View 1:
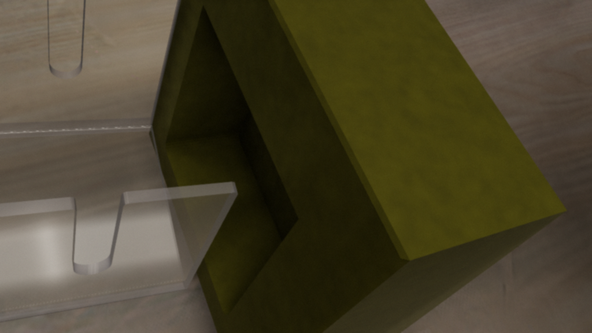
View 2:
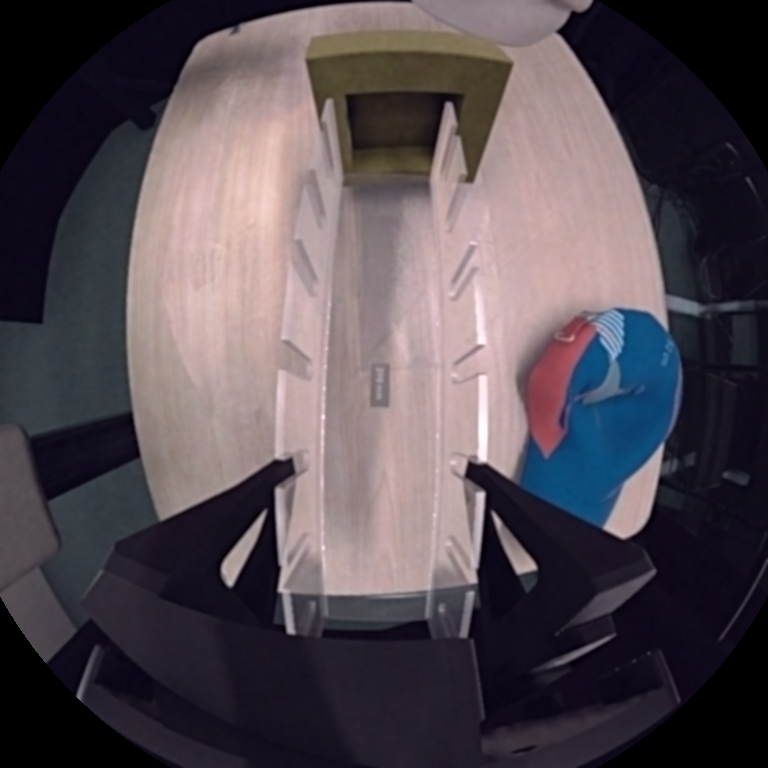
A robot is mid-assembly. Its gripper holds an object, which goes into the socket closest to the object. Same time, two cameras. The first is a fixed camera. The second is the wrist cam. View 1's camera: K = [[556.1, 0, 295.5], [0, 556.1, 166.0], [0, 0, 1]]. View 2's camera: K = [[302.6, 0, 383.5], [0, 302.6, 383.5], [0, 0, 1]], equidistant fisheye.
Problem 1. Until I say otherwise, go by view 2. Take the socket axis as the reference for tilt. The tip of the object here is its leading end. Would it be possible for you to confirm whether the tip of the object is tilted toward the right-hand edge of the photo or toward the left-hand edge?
It is tilted toward the right-hand edge.
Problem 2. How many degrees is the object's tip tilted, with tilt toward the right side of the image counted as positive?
6°
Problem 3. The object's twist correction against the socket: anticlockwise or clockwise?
The twist correction is anticlockwise.
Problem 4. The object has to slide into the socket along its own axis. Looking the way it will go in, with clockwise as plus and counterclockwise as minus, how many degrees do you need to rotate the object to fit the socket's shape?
-2°
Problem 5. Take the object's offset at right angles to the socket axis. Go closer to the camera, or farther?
Farther.
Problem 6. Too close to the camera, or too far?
Too close.
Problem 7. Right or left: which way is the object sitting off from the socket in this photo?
left
